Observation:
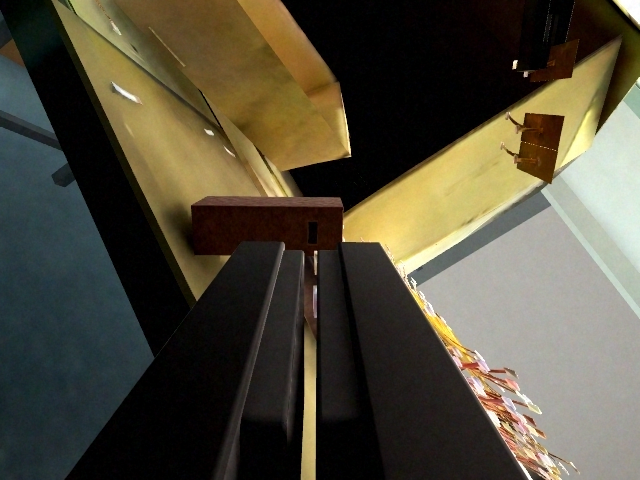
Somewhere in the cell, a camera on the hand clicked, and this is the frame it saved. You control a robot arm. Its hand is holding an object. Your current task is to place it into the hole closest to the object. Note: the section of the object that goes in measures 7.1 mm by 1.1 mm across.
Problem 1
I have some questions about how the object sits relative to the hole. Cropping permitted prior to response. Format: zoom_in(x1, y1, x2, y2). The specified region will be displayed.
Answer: zoom_in(270, 210, 370, 310)
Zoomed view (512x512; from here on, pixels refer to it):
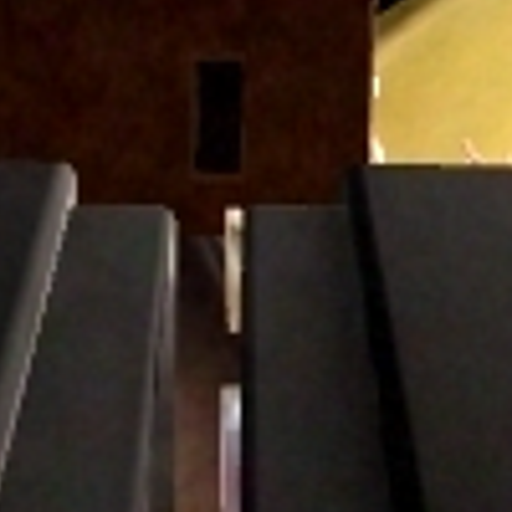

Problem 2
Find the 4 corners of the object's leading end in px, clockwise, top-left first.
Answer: (227, 207), (241, 207), (241, 302), (227, 302)

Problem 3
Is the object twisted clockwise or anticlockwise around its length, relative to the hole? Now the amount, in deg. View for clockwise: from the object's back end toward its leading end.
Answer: Anticlockwise, 0.6°

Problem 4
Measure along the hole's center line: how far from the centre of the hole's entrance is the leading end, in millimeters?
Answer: Can't tell exactly when looking along the axis: probably 19 to 38 mm. A side view would help.

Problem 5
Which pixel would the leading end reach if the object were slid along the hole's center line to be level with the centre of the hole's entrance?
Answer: (237, 134)

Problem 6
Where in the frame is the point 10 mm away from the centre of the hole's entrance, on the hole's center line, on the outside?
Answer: (215, 145)

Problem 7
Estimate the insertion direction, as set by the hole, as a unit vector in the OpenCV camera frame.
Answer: [0.00, -0.26, 0.97]

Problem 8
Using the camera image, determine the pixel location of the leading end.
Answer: (234, 255)

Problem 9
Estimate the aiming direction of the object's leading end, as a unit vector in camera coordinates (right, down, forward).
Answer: [-0.02, -0.25, 0.97]

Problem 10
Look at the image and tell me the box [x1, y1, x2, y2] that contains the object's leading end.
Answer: [227, 207, 241, 302]

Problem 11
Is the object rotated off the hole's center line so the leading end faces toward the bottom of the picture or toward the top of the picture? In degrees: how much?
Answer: Down, 0.4°

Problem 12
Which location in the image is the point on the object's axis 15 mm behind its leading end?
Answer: (236, 324)

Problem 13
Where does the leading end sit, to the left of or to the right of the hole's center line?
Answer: Right

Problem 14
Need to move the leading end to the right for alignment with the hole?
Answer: No

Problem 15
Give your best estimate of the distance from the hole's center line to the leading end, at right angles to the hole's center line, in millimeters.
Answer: 2 mm
